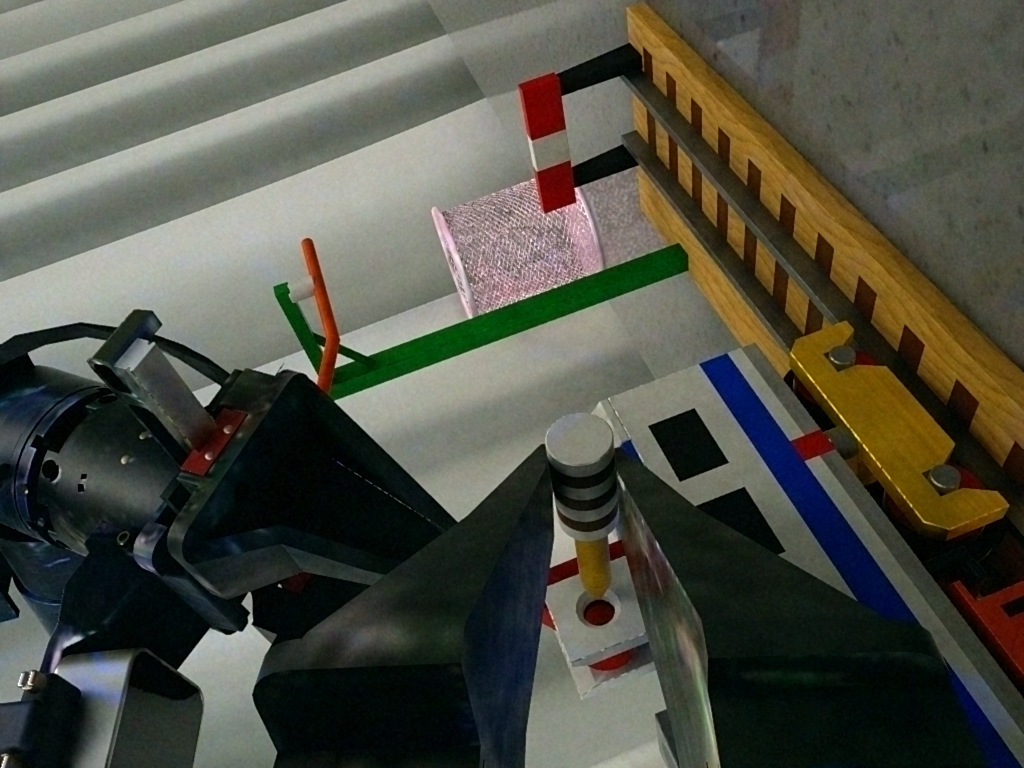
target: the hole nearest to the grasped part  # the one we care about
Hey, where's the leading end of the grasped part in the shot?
(597, 593)
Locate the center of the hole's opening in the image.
(597, 608)
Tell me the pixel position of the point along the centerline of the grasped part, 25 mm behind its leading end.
(591, 540)
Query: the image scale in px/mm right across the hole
3.9
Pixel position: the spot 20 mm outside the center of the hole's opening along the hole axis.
(591, 571)
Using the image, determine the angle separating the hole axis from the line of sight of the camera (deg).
25°
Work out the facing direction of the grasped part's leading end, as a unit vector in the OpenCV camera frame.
[0.13, 0.68, 0.72]
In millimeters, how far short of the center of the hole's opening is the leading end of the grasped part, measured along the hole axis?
3 mm
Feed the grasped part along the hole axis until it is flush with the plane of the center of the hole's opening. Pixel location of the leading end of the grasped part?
(598, 598)
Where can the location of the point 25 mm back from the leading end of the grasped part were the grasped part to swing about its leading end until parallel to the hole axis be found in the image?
(590, 546)
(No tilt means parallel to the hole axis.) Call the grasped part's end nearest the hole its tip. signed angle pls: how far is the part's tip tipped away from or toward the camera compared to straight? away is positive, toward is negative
-3°
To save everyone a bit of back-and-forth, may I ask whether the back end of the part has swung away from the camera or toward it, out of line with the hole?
Away
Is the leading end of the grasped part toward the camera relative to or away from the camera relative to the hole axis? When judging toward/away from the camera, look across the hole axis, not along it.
away
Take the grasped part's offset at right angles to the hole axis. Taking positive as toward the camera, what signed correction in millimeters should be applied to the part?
+3 mm
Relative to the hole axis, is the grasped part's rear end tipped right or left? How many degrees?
right, 1°
